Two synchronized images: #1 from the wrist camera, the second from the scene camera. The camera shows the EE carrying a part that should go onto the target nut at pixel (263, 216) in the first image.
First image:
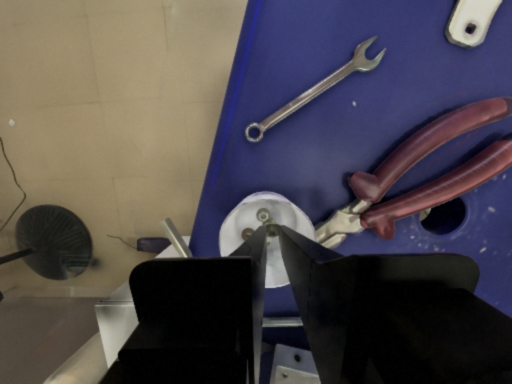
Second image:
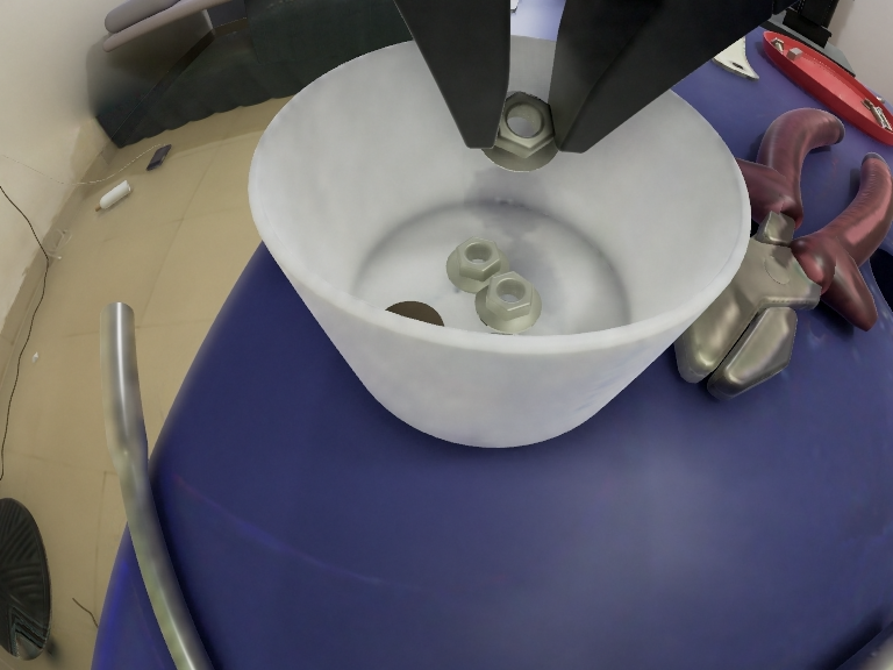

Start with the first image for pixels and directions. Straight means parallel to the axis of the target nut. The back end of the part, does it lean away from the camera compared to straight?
Yes
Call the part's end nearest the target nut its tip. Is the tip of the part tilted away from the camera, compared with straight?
No
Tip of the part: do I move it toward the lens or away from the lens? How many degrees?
Away from the lens, 36.9°
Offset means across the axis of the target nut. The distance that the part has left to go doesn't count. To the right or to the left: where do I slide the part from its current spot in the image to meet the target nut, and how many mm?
To the left, 5.9 mm
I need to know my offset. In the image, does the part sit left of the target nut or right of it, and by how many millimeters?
Right of it, 5.9 mm
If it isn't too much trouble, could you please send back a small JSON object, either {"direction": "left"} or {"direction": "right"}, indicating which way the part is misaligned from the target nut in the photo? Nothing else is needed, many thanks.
{"direction": "right"}
